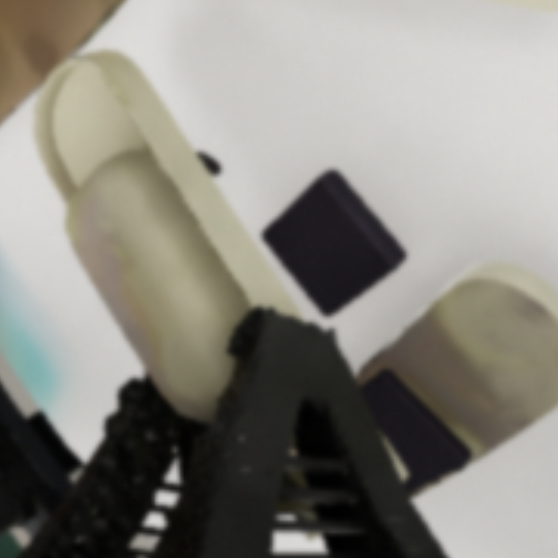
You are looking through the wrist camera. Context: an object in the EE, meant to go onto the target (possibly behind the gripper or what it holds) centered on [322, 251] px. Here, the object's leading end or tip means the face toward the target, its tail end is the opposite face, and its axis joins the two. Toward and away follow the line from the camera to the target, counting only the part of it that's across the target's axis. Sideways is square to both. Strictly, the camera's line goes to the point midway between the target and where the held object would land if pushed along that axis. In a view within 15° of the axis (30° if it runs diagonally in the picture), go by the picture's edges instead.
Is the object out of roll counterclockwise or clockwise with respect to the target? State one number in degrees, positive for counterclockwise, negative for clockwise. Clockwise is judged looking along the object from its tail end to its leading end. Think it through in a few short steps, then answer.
Across its leading end, its midline runs from (76, 73) to (364, 516)
Matched to the target, that would run from (64, 93) to (389, 511)
So it's rolled about 7° clockwise
Final answer: -7
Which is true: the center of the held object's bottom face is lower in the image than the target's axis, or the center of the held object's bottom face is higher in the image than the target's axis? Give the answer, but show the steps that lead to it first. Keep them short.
Leading end at (218, 301), target at (322, 251)
Gap along the axis ≈ 33.3 mm
Pushed straight on, it lands at (312, 236)
Its miss has a component of 18.4 px toward the top of the picture
Scale that way ≈ 4.37 px/mm
Offset = 18.4 / 4.37 = 4.2 mm
Final answer: higher
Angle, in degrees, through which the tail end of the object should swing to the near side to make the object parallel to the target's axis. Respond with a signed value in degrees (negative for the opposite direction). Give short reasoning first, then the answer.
If it were straight, the object would be seen about 50° from end-on
It's seen about 50° from end-on
Its tail end leans 50 - 50 = 0°
Final answer: 0
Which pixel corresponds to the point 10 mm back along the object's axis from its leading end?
(182, 325)
